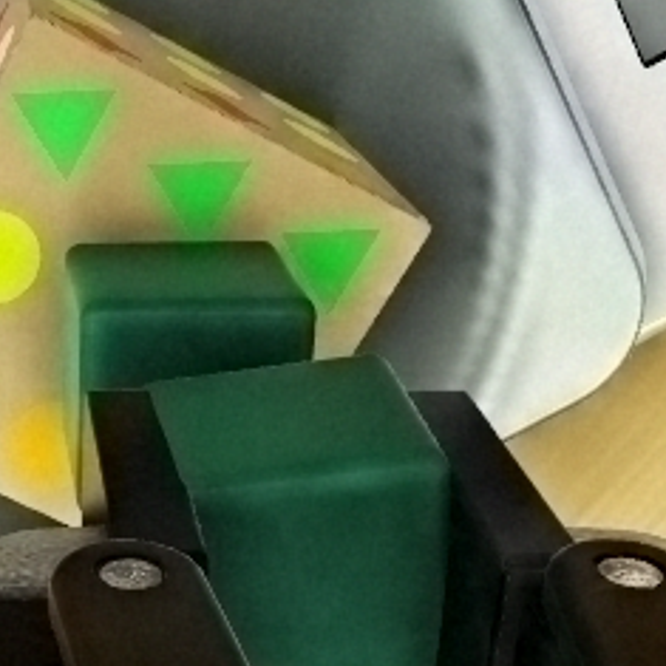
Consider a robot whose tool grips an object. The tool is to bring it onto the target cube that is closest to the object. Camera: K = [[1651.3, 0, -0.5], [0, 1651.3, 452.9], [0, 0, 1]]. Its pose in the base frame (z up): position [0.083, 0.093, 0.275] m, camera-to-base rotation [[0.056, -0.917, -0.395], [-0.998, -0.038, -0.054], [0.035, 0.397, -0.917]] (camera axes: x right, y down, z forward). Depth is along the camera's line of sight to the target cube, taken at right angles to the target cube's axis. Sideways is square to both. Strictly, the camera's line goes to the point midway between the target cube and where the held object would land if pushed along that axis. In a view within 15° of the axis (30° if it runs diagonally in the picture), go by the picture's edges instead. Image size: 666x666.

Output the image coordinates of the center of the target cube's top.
(196, 416)
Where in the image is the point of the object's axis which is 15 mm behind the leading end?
(292, 543)
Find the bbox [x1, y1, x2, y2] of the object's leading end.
[132, 345, 392, 594]
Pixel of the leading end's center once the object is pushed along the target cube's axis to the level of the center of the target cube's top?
(249, 435)
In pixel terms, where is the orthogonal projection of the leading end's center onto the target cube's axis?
(210, 454)
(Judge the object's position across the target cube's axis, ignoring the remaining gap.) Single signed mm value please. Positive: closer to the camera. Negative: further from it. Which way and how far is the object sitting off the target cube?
-4.5
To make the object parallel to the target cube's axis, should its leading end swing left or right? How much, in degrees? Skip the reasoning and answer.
1.5° left
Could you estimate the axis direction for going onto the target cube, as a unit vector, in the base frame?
[0.00, 0.00, -1.00]
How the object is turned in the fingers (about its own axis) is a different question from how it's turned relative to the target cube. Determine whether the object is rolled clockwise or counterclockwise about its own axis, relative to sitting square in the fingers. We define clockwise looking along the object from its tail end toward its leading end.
counterclockwise
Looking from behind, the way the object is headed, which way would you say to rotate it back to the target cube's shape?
Clockwise.
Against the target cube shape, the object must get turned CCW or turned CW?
CW
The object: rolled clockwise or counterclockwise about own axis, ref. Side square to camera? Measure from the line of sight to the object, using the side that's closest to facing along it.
clockwise
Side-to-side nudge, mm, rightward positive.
-4.5 mm
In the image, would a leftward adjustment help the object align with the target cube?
Yes
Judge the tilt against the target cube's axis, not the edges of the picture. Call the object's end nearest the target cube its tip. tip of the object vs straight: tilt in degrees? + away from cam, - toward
-1.8°
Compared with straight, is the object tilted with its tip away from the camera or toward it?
It's tilted with its tip toward the camera.
